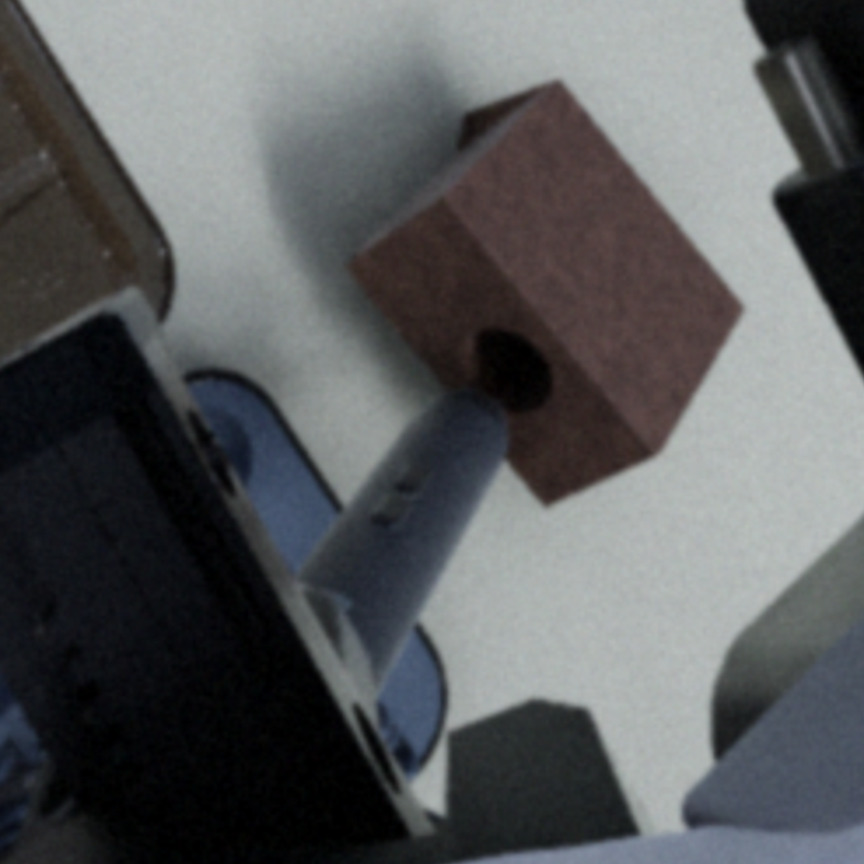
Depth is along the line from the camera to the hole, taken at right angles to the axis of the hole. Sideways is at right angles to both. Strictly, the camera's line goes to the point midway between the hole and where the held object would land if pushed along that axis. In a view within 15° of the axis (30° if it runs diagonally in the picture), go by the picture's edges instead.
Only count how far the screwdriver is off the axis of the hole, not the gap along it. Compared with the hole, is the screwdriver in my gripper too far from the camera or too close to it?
It's too far from the camera.
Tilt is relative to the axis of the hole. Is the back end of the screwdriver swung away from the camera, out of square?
No
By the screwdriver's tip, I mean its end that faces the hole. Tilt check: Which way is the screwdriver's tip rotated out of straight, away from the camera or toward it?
The tip is rotated 21° away from the camera.
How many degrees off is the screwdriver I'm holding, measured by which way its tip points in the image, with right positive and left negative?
-2°
